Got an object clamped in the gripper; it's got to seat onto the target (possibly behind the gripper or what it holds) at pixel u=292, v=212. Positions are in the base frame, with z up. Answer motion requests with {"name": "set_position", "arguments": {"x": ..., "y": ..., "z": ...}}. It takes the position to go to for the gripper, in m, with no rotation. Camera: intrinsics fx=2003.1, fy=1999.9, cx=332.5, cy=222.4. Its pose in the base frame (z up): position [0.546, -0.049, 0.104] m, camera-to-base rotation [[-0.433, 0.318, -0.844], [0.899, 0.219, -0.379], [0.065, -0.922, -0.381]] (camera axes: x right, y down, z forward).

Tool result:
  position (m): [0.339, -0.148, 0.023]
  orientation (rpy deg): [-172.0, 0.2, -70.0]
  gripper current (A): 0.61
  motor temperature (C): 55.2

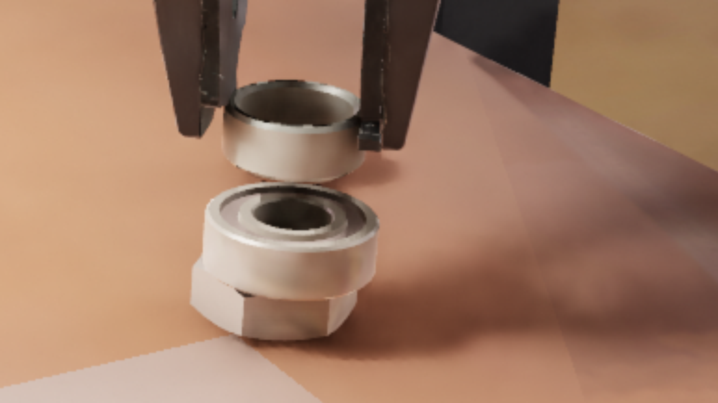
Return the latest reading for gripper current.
0.61 A

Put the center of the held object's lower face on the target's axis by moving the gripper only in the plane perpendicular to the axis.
{"name": "set_position", "arguments": {"x": 0.340, "y": -0.147, "z": 0.023}}

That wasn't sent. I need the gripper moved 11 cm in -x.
{"name": "set_position", "arguments": {"x": 0.229, "y": -0.148, "z": 0.023}}
